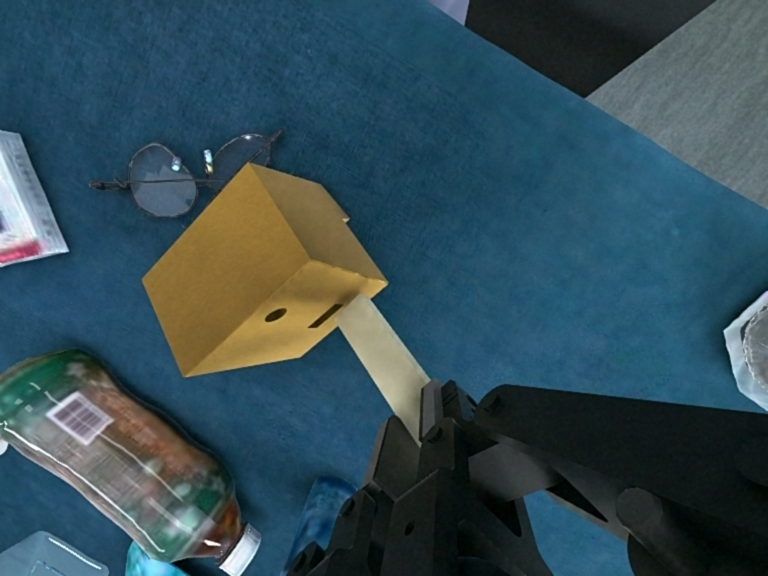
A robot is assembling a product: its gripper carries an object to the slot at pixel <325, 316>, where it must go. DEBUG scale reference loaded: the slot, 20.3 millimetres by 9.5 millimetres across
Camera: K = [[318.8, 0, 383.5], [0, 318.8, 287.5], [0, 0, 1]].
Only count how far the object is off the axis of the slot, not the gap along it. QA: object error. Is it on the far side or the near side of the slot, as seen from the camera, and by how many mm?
Near side, 6.4 mm
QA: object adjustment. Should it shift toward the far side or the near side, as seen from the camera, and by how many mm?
Far side, 6.4 mm
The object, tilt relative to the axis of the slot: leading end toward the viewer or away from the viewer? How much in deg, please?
10° away
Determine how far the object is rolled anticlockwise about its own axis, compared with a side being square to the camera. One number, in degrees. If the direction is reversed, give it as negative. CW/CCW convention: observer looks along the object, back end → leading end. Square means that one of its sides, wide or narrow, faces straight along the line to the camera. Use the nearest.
21
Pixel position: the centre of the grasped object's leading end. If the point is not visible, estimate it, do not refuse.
[351, 307]
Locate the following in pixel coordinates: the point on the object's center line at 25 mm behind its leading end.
[378, 346]
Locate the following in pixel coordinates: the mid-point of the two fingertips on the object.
[425, 427]
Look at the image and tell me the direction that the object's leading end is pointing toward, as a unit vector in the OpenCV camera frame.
[-0.55, -0.70, 0.45]
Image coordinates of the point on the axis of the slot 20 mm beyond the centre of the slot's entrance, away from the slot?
[345, 348]
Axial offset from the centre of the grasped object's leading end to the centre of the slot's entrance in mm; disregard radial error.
5.4 mm
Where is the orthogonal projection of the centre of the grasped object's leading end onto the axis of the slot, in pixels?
[331, 324]
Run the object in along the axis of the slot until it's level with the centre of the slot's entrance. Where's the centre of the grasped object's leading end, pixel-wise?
[345, 299]
